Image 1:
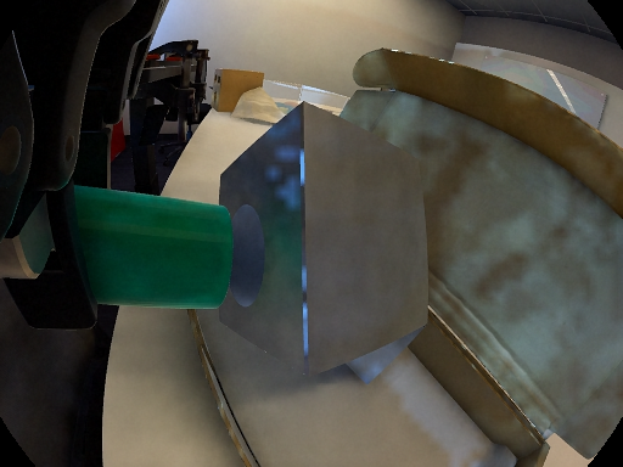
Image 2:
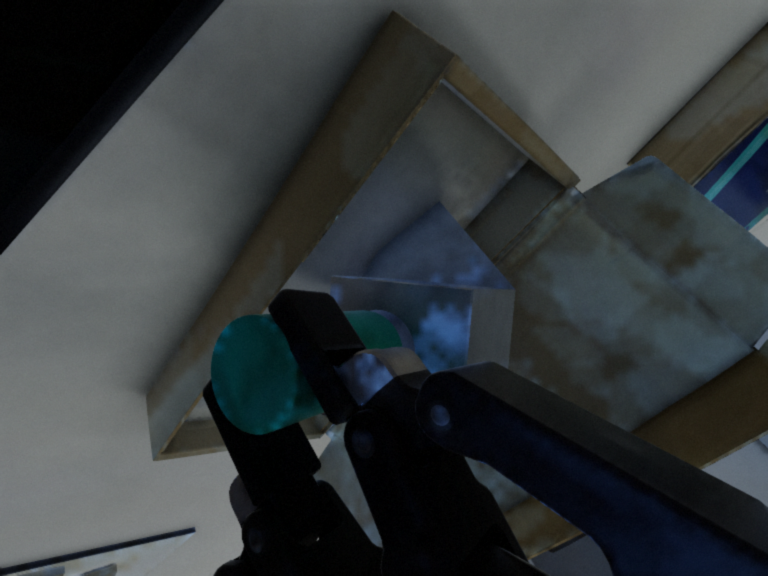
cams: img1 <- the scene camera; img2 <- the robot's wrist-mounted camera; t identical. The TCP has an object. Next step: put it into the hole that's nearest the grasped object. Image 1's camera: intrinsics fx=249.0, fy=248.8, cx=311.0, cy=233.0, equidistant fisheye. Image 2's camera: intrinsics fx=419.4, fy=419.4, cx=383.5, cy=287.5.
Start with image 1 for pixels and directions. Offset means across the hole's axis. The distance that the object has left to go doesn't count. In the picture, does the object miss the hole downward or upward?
It misses downward in the picture.
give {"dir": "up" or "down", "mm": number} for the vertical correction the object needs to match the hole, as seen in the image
{"dir": "up", "mm": 1}
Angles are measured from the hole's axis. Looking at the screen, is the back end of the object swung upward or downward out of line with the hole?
upward
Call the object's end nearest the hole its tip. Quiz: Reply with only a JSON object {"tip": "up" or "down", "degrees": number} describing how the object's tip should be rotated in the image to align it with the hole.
{"tip": "up", "degrees": 4}
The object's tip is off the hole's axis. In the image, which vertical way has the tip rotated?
Down
